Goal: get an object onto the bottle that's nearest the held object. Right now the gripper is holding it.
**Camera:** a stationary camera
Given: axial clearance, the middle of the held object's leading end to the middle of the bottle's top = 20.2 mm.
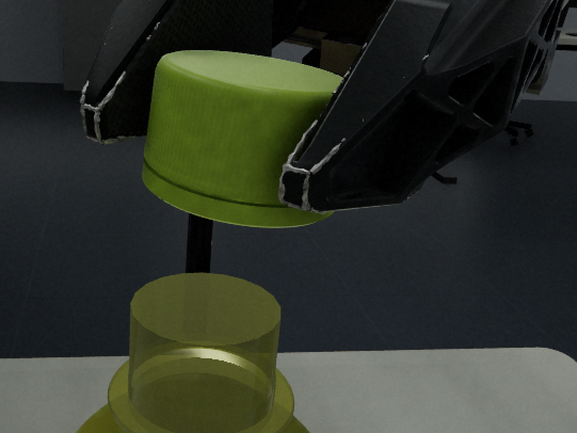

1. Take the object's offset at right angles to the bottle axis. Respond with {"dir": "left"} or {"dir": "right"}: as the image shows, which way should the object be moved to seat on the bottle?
{"dir": "left"}

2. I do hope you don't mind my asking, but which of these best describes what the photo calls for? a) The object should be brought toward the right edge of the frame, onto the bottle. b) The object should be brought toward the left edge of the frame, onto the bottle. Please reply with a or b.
b

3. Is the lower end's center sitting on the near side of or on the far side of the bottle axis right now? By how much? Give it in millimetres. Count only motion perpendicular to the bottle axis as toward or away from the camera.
0.4 mm to the near side

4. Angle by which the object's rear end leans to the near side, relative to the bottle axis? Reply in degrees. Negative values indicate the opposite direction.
1

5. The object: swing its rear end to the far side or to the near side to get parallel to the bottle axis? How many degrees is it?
1 degree to the far side

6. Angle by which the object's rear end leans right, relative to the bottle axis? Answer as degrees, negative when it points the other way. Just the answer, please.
5

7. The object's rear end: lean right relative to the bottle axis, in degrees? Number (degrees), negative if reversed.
5

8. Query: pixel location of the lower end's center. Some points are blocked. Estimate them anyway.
[238, 188]

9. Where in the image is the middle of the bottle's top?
[206, 305]

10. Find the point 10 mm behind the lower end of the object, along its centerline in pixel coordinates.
[249, 125]

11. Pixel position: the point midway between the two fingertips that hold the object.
[177, 155]

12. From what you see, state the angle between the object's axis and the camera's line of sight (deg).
71

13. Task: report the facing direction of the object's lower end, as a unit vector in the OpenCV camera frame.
[-0.14, 0.93, 0.34]

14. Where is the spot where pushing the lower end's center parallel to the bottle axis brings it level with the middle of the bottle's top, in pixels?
[229, 308]
